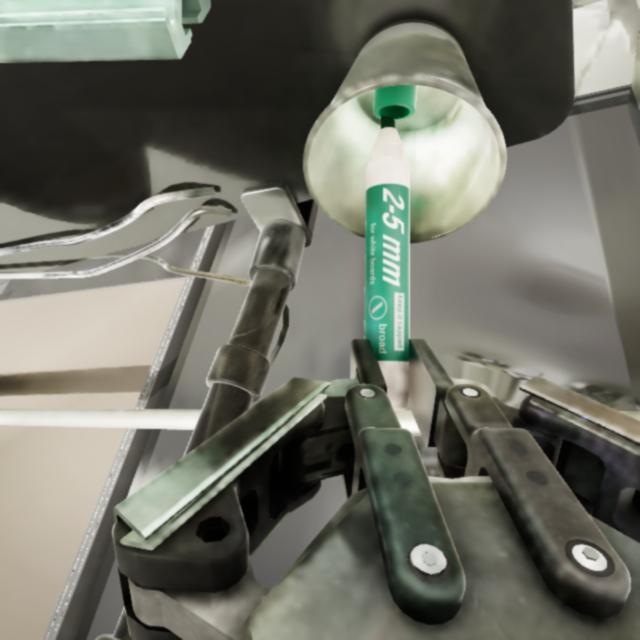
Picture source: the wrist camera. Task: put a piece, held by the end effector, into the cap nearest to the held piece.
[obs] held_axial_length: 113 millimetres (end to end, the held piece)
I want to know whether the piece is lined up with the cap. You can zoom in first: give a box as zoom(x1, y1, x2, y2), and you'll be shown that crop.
zoom(340, 90, 450, 200)
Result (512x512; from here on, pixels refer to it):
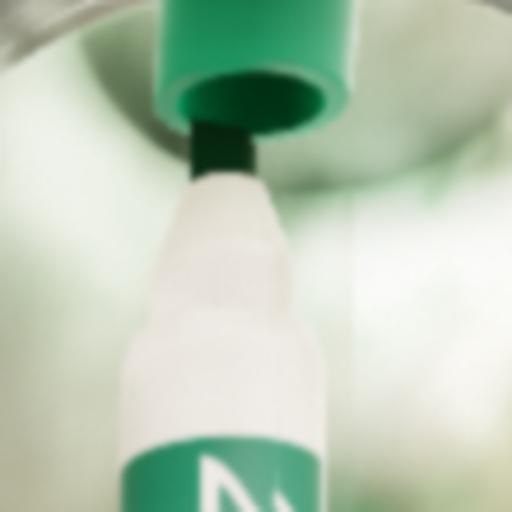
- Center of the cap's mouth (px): (251, 104)
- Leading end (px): (216, 120)
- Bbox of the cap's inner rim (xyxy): [177, 71, 326, 135]
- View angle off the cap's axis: 66.6 degrees
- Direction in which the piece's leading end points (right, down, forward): [0.02, -1.00, 0.09]
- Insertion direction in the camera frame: [0.05, -1.00, -0.02]
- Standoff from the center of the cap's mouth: 1.5 mm
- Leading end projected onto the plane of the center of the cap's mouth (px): (216, 103)
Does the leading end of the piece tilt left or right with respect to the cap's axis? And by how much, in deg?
Left, 2.3 degrees
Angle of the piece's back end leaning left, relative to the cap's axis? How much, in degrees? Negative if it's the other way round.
-2.3
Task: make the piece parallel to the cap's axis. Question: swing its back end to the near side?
No
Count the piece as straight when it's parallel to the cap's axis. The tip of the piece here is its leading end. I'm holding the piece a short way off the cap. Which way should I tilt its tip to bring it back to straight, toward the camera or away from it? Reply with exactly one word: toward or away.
toward
